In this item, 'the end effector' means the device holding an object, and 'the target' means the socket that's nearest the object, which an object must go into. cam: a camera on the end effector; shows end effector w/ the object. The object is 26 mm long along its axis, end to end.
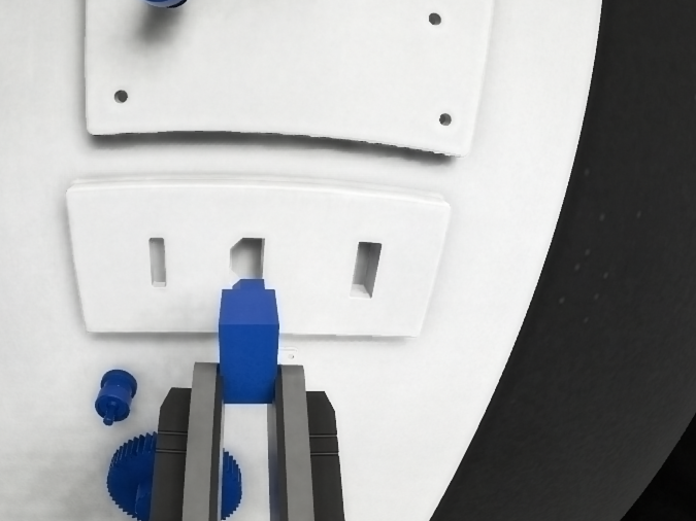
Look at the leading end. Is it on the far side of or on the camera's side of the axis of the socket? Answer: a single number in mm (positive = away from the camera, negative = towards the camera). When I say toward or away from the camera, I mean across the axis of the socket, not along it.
+2

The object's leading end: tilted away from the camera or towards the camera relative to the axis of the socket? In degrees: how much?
0°

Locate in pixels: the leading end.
(247, 307)

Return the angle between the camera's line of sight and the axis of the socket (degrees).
24

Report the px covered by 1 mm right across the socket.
3.3

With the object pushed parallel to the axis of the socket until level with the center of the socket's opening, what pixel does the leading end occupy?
(246, 271)

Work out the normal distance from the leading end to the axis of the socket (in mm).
2
